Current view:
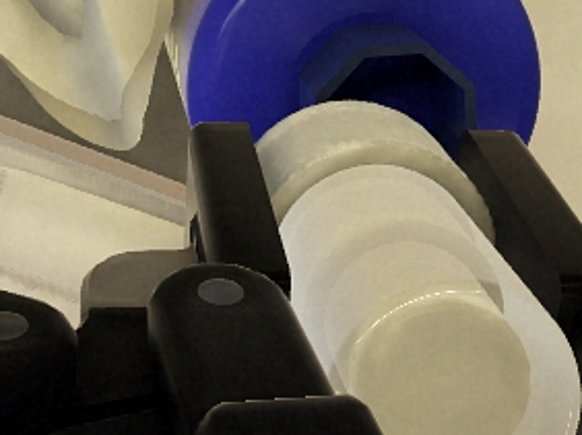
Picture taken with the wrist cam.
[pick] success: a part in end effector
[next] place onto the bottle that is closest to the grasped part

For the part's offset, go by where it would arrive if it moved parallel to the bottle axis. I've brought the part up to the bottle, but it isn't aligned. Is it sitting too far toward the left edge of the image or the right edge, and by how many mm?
The left edge, 9.4 mm
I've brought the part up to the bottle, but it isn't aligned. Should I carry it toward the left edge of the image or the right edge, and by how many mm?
The right edge, 9.4 mm
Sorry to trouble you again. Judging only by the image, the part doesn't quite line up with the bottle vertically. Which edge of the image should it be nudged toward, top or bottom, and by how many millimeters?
Top, 7.2 mm
